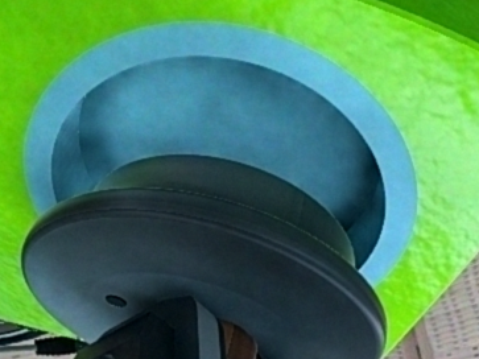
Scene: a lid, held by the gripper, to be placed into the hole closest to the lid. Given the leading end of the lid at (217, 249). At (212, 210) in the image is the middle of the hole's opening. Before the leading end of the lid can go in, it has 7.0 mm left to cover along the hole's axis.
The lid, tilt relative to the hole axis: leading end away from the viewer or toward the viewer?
toward
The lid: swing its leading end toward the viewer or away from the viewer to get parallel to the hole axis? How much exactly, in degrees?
away, 10°
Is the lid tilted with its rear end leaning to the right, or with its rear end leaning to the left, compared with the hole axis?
left
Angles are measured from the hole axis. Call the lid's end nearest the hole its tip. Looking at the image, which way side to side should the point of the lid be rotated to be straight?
Left
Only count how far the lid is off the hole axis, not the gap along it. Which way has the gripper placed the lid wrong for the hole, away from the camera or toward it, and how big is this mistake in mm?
Away from the camera, 2 mm.
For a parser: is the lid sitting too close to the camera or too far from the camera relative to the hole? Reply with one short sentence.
It is too far from the camera.
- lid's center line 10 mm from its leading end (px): (203, 297)
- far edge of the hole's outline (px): (190, 306)
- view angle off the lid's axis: 58°
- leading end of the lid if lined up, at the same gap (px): (204, 237)
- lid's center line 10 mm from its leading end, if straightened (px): (207, 293)
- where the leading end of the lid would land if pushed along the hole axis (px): (223, 222)
